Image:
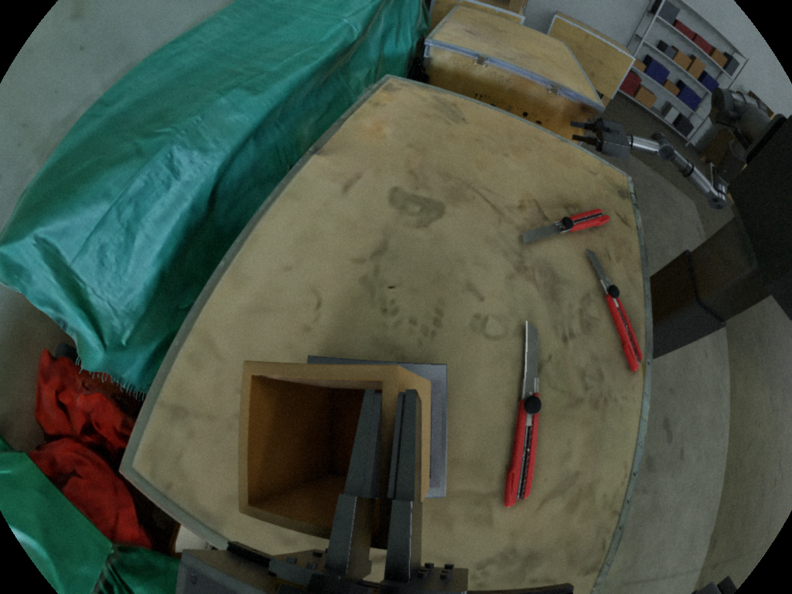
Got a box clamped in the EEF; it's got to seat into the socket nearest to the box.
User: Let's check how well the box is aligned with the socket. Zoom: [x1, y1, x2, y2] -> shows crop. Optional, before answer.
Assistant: [240, 270, 520, 550]
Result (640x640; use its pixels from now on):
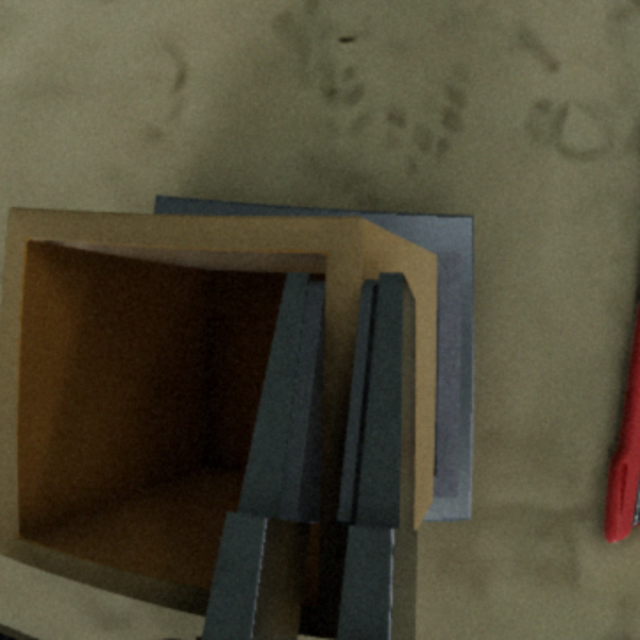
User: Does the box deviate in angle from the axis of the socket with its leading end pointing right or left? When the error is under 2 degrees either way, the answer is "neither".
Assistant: right
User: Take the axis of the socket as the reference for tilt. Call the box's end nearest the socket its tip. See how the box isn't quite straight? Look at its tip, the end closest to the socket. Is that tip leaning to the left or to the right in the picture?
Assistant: Right
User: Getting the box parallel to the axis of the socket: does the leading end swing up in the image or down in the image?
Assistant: down
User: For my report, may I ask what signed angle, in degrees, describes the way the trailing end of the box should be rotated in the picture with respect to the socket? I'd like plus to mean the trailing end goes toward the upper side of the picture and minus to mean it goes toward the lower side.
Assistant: +5°
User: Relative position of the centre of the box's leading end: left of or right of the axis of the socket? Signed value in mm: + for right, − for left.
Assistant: -11
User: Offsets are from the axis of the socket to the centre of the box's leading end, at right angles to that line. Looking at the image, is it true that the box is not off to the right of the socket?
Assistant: Yes
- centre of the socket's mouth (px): (333, 372)
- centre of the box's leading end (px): (310, 376)
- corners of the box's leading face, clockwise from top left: (202, 250), (437, 254), (433, 503), (195, 478)
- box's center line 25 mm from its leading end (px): (284, 384)
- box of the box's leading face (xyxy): [195, 250, 437, 503]
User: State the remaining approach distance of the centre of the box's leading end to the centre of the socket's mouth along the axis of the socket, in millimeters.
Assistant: Can't tell exactly from nearly end-on: probably 34 to 64 mm. A side view would help.
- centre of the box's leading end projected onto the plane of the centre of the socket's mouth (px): (305, 374)
